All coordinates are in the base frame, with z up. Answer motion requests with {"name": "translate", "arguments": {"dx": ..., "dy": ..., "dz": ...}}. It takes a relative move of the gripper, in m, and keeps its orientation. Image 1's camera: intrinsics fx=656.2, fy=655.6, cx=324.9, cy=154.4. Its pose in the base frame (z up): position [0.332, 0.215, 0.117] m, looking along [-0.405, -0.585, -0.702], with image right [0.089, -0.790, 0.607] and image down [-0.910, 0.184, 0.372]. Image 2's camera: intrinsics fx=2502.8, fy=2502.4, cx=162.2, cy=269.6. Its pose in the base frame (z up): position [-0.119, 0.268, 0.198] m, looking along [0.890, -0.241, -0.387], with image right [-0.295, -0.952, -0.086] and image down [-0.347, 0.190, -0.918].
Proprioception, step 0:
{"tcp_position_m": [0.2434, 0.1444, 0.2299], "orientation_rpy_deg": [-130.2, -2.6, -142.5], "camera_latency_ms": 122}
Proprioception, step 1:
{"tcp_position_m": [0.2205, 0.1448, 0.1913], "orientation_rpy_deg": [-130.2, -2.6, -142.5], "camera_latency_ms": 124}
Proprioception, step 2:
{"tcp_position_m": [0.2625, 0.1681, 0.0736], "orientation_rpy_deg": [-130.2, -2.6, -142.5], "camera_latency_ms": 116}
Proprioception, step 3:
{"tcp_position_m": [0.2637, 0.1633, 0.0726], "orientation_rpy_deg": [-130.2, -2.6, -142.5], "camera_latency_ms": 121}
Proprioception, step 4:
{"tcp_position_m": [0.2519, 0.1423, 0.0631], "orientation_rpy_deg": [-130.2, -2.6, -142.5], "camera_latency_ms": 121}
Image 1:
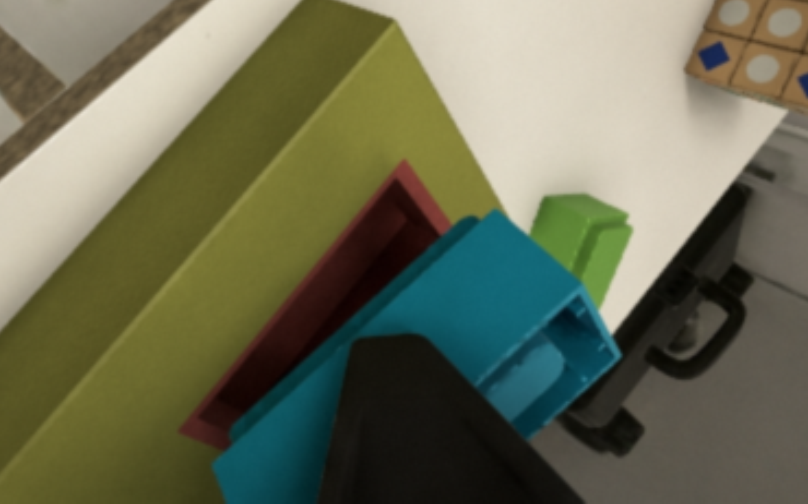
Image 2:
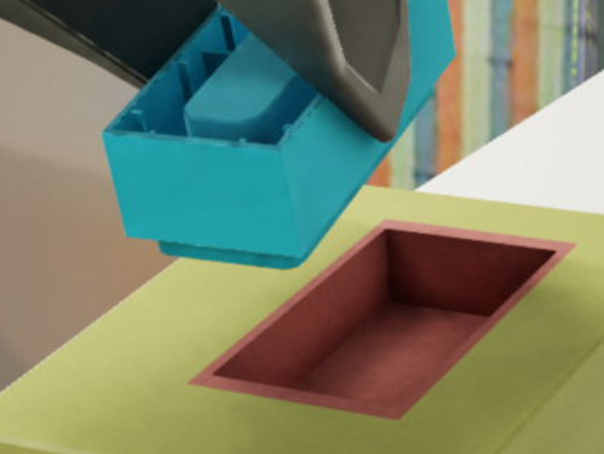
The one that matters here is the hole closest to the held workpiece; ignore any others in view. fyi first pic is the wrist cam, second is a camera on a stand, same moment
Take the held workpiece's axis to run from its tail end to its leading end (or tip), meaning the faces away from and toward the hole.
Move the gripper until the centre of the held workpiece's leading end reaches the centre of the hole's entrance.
{"name": "translate", "arguments": {"dx": -0.0136, "dy": -0.0094, "dz": -0.0226}}

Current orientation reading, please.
[-130.2, -2.6, -142.5]
